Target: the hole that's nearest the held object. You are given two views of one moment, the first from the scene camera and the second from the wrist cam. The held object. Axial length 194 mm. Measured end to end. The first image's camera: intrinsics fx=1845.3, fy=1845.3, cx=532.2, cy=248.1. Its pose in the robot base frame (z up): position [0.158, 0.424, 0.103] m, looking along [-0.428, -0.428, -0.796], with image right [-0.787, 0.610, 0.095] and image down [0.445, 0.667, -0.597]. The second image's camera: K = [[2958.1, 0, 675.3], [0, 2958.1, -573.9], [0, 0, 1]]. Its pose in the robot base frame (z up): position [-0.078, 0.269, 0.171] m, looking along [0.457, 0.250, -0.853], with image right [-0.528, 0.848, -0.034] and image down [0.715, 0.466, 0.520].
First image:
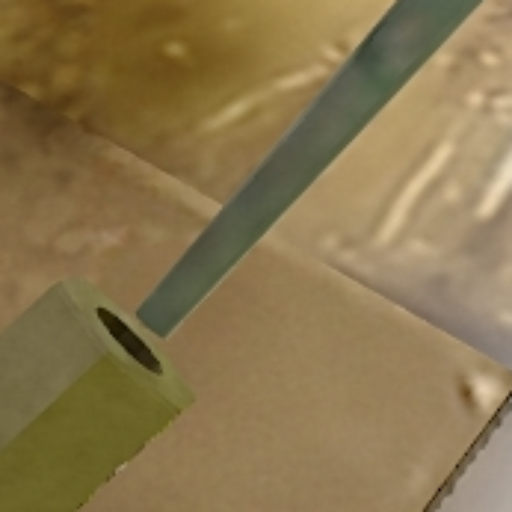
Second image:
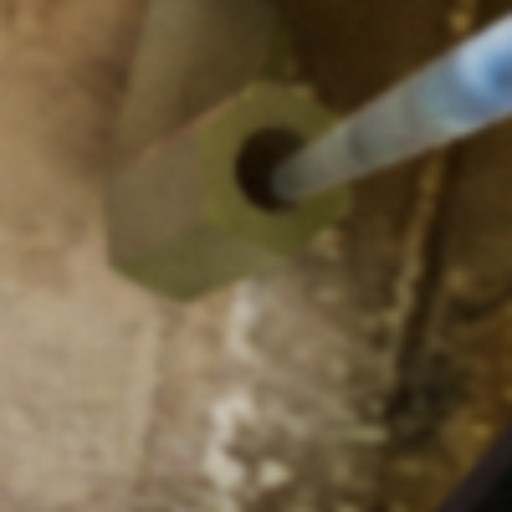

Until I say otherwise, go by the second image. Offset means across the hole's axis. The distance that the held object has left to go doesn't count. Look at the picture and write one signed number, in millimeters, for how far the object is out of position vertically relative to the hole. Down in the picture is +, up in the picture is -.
+1.6 mm

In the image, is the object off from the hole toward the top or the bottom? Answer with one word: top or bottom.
bottom

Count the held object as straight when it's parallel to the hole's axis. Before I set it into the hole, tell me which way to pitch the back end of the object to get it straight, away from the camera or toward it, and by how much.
Away from the camera by 6.0°

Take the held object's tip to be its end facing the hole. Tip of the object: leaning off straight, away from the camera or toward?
Away

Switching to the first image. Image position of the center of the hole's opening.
(129, 340)

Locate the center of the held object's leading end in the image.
(150, 325)

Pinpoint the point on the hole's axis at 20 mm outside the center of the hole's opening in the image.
(300, 182)

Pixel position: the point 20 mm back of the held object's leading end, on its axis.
(305, 149)

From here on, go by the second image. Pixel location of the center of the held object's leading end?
(289, 180)

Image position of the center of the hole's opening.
(275, 169)

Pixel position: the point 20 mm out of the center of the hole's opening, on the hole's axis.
(350, 131)

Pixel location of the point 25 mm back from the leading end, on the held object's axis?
(360, 145)

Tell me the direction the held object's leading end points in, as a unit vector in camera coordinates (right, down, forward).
[-0.36, 0.34, 0.87]

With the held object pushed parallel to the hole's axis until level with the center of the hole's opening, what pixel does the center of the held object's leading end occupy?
(280, 185)

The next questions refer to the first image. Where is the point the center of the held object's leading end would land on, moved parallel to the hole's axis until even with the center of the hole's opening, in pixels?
(129, 345)

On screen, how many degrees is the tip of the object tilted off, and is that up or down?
5.8°, down

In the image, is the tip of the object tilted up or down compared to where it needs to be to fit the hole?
down
